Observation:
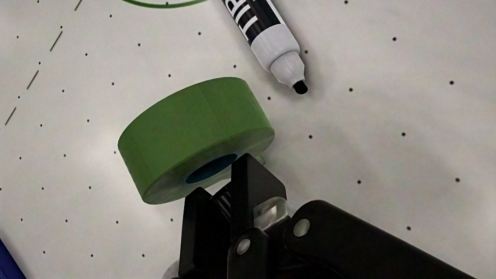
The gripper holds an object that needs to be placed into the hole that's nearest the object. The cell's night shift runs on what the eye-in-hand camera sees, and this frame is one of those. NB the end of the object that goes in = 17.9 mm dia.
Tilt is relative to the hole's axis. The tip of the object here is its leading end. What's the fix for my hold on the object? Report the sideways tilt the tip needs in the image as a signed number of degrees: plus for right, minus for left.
10.9°

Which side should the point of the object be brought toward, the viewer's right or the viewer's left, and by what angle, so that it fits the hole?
The viewer's right, 10.9°

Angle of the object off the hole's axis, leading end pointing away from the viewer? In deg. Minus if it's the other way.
-17.6

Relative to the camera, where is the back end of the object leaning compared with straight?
Away from the camera
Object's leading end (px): (223, 189)
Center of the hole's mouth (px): (211, 168)
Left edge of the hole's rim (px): (185, 182)
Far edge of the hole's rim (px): (214, 174)
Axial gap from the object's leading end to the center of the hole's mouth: 8 mm
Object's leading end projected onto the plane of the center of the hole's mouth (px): (212, 168)
